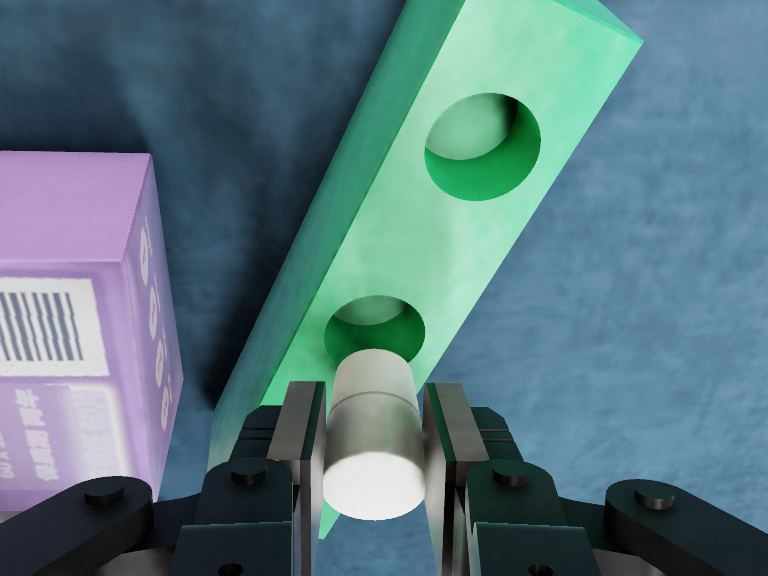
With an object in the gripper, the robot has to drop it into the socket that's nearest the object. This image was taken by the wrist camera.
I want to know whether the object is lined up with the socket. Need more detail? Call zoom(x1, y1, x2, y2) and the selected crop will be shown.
zoom(220, 210, 500, 490)
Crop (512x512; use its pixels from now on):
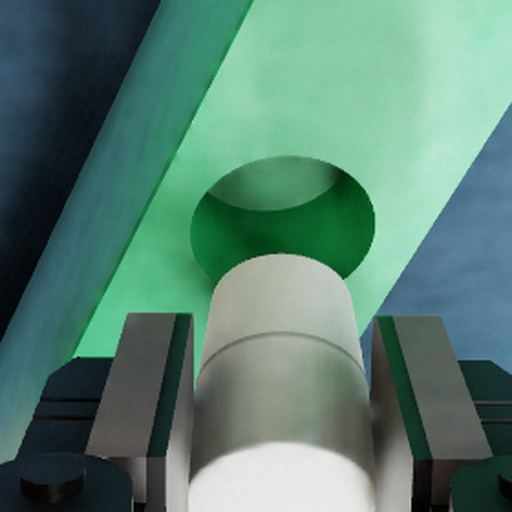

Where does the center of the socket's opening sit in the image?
(283, 231)

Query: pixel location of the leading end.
(281, 303)

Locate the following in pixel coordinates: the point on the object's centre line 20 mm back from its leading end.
(281, 434)

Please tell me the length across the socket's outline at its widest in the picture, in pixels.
186

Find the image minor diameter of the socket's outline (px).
144

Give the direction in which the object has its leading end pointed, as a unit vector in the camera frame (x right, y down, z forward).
[-0.01, -0.62, 0.79]

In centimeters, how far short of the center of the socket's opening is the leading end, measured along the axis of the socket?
0.4 cm

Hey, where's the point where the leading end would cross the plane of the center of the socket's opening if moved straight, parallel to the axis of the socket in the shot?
(278, 283)

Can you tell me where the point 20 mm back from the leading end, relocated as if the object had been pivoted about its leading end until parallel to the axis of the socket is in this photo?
(298, 427)

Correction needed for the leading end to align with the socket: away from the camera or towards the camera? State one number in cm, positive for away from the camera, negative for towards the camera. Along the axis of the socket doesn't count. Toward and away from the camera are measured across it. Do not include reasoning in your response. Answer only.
-0.8

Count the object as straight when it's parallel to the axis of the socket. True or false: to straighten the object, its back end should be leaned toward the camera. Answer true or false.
true

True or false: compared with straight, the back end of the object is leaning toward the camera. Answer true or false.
false

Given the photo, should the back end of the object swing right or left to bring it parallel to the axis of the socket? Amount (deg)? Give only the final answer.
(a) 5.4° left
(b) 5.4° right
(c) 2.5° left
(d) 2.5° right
b
